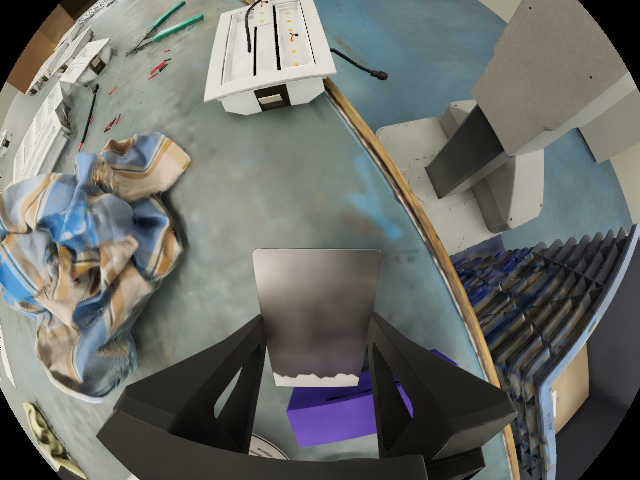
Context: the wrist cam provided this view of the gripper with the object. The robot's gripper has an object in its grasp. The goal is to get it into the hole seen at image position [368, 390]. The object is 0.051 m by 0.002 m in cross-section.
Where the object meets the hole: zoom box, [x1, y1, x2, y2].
[160, 160, 480, 480]
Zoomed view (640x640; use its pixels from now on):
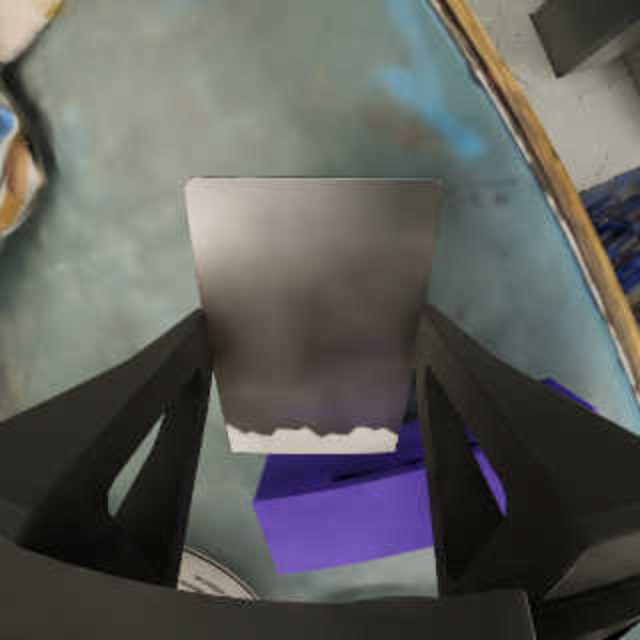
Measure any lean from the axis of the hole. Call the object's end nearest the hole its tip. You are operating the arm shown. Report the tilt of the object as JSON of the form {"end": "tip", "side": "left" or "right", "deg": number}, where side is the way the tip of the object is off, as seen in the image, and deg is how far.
{"end": "tip", "side": "left", "deg": 11}
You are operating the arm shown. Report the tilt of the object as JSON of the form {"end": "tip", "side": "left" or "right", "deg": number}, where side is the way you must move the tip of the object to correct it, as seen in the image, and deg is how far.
{"end": "tip", "side": "right", "deg": 11}
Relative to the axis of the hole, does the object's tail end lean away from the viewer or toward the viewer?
Toward
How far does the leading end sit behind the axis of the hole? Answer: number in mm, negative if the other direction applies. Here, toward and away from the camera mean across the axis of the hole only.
4.5
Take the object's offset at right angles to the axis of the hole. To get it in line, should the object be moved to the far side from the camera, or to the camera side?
To the camera side, 4.5 mm.
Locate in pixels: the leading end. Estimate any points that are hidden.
(313, 452)
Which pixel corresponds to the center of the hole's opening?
(416, 460)
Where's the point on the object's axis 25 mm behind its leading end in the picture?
(313, 405)
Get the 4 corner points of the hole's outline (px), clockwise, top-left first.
(331, 477), (496, 434), (499, 438), (331, 482)
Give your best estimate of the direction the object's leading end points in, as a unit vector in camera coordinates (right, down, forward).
[-0.01, 0.92, 0.40]
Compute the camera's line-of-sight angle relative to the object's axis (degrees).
32
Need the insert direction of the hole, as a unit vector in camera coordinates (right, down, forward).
[0.24, 0.96, -0.14]
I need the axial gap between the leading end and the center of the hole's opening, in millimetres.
9.8
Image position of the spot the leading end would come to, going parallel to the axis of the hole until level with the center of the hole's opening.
(320, 477)
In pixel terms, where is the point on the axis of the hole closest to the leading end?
(410, 434)
